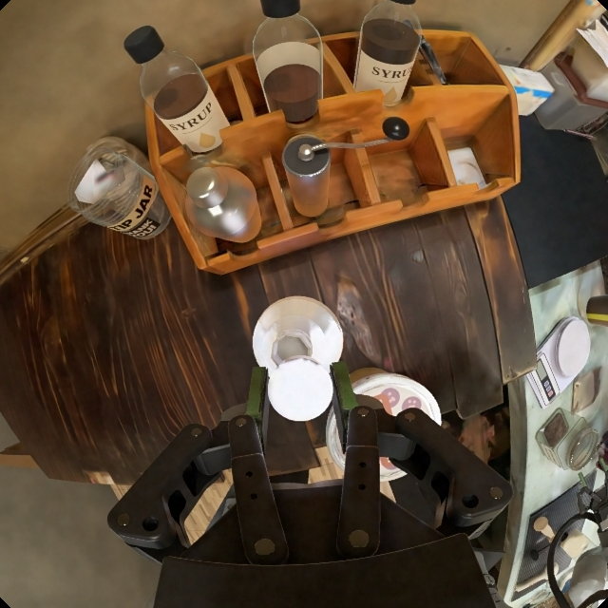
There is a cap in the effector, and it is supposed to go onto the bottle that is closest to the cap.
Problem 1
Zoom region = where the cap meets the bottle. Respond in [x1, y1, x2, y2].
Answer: [240, 290, 380, 430]
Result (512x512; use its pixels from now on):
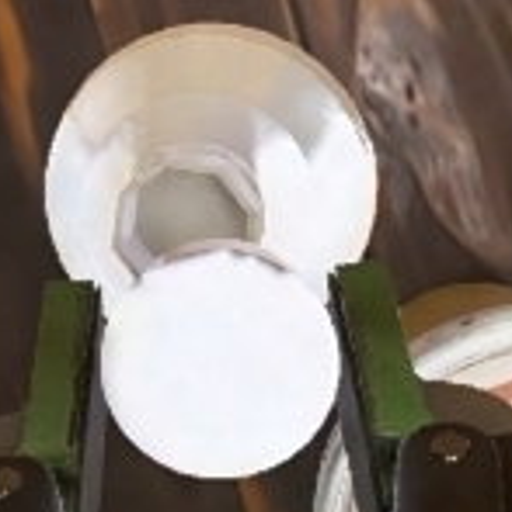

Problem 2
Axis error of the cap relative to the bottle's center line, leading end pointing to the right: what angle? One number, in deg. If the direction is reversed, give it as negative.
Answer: -3.5

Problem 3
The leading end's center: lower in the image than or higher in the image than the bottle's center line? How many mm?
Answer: lower, 12.4 mm

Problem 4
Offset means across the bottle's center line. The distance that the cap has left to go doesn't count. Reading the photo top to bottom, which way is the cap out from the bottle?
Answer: Toward the bottom

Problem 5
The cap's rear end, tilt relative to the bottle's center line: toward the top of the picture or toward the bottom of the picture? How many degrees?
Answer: up, 5.8 deg

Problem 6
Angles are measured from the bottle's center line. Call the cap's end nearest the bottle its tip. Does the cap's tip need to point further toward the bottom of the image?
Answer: No

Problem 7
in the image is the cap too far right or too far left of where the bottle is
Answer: too far right

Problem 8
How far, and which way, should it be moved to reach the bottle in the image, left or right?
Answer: 8.9 mm left

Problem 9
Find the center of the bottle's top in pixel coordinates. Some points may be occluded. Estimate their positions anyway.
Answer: (183, 231)

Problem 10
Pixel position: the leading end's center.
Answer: (220, 343)

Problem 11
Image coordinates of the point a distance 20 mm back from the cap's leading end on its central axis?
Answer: (219, 367)

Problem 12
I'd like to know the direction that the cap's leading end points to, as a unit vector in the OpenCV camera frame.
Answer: [0.00, 0.10, 0.99]

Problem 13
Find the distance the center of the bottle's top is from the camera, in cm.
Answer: 19.6 cm

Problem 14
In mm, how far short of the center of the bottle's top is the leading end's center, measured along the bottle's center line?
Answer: Can't tell exactly from nearly end-on: about 22 to 43 mm. A look from the side would help.

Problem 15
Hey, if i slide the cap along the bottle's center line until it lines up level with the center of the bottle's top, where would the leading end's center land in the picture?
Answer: (232, 297)

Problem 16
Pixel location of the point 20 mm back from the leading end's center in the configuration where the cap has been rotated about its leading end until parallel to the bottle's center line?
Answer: (210, 381)
